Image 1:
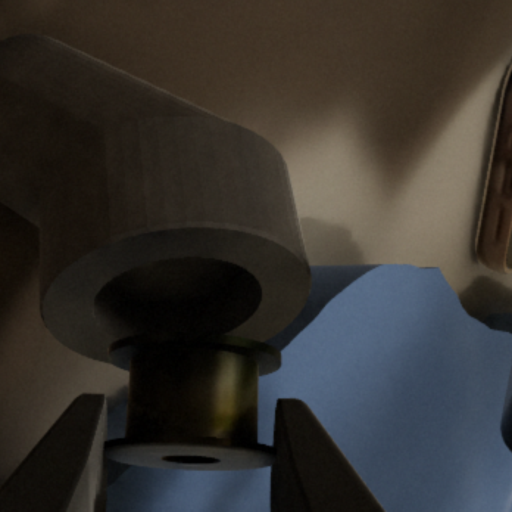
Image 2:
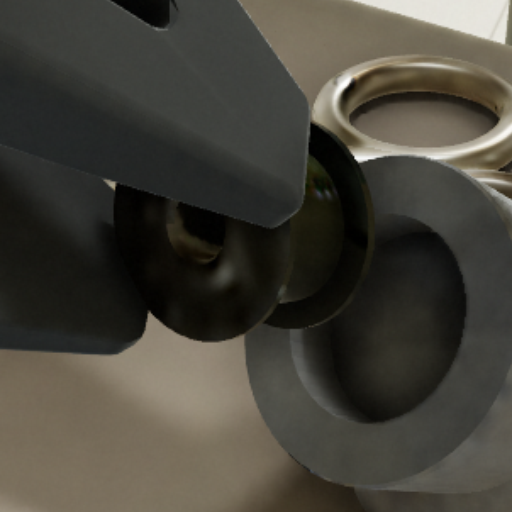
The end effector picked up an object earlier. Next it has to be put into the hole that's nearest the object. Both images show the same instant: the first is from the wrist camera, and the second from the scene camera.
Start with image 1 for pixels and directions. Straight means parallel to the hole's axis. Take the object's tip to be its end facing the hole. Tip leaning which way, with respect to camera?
Toward the camera.
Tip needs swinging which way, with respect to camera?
Away from the camera.
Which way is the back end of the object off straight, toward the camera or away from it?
Away from the camera, by 14°.
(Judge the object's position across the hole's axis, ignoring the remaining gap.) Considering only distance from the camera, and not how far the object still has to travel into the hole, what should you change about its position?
Move it farther from the camera
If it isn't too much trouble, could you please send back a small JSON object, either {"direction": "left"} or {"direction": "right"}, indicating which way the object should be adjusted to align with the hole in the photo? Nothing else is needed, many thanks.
{"direction": "left"}
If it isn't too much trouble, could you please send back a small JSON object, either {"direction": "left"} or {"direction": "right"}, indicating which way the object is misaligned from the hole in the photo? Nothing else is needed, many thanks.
{"direction": "right"}
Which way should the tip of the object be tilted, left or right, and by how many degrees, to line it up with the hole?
Left, 9 degrees
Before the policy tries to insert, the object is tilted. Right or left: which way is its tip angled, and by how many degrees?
Right, 9 degrees
